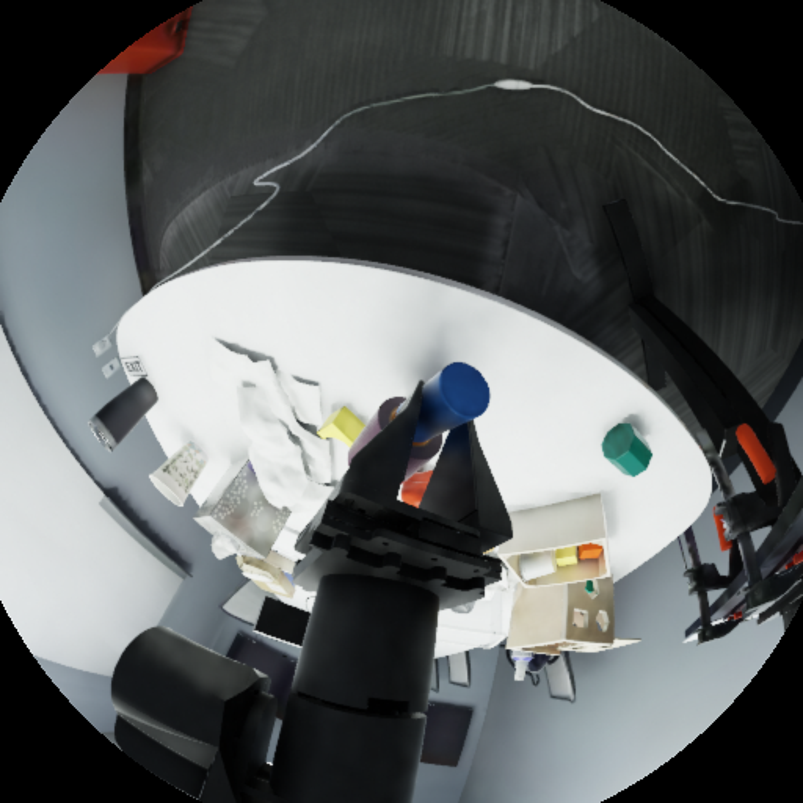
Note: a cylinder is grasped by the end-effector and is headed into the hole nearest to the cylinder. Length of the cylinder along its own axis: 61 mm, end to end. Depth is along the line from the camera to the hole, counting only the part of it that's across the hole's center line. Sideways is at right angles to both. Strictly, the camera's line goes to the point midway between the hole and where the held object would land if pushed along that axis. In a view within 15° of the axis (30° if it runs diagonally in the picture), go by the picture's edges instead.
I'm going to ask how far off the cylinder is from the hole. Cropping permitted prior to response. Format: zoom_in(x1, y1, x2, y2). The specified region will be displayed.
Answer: zoom_in(360, 340, 520, 500)
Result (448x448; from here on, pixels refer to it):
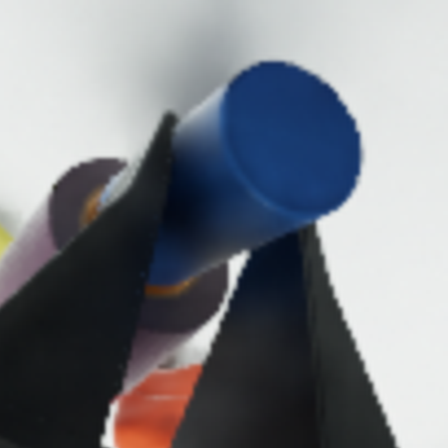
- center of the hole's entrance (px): (143, 240)
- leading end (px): (156, 226)
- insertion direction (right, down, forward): [-0.47, 0.60, 0.65]
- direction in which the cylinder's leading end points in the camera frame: [-0.37, 0.31, 0.88]
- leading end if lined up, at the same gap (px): (161, 221)
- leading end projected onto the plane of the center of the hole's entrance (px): (138, 245)

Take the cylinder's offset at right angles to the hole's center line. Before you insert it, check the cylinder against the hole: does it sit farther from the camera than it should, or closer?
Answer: Closer

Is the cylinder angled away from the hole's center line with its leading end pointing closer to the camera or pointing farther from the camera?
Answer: farther
